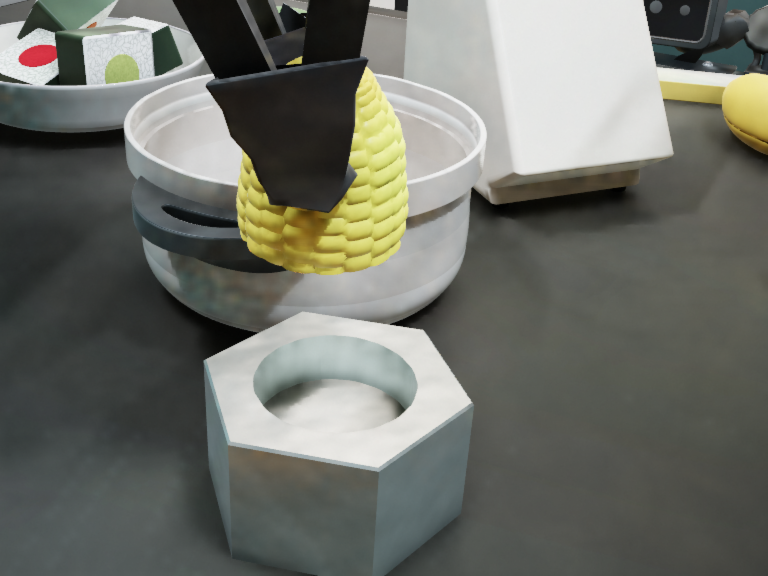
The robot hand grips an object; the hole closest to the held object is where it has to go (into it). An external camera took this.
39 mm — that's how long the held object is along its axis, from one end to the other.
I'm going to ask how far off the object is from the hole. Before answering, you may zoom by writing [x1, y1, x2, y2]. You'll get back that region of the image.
[180, 150, 590, 560]
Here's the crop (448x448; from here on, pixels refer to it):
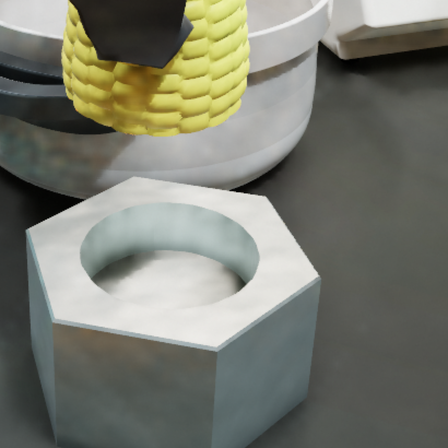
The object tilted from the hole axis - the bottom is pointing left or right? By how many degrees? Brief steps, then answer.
Bottom at (156, 86)
10 mm back along its center line: (157, 42)
If it were straight, that would be at (157, 40)
The difference has a component of 0.7 px right
At about 5.13 px/mm, that's 0.7 / 5.13 = 0.1 mm
Its tail end leans asin(0.1 / 10) = 1° that way, so its bottom points left
Final answer: Left, 1°
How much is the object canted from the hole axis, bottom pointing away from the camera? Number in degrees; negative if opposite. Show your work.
Bottom at (156, 86)
10 mm back along its center line: (157, 42)
If it were straight, that would be at (157, 40)
The difference has a component of 1.8 px towards the camera
At about 2.07 px/mm, that's 1.8 / 2.07 = 0.9 mm
Its tail end leans asin(0.9 / 10) = 5° that way, so its bottom points away from the camera
Final answer: 5
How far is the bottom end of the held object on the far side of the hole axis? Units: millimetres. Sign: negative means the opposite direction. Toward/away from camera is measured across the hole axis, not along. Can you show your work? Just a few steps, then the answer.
Bottom at (156, 86), hole at (170, 251)
Gap along the axis ≈ 36.0 mm
Pushed straight in, it lands at (152, 235)
Its miss has a component of 15.9 px away from the camera
Scale that way ≈ 2.66 px/mm
Offset = 15.9 / 2.66 = 6.0 mm
Final answer: 6.0
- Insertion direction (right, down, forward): [-0.05, 0.87, 0.49]
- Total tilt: 5°
